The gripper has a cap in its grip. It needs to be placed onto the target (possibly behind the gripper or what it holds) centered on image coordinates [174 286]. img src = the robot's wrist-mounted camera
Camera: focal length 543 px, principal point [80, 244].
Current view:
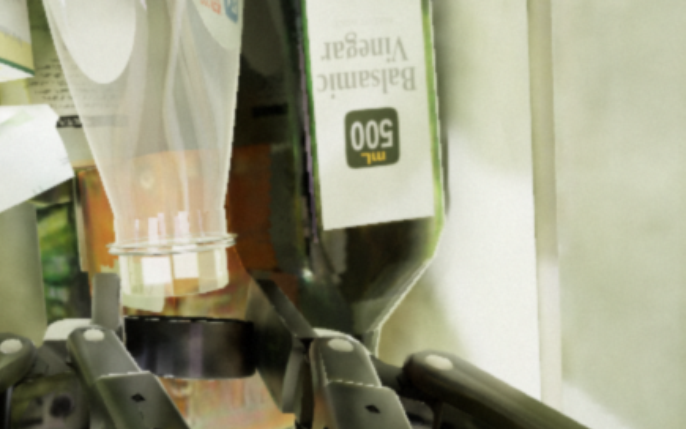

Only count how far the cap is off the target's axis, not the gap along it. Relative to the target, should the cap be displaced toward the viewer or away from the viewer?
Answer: Away from the viewer

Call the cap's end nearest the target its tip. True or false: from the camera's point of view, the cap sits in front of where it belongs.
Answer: True

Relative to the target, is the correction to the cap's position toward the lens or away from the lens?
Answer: Away from the lens

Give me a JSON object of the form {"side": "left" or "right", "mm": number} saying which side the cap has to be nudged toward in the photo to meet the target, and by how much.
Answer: {"side": "left", "mm": 3}

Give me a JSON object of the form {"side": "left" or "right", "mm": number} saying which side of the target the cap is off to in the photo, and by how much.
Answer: {"side": "right", "mm": 3}

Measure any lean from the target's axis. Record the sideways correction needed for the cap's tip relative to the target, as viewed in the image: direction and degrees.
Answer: Left, 5°

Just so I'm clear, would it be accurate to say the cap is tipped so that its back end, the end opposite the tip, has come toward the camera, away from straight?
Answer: Yes

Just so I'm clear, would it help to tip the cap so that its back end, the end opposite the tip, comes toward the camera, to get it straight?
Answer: No
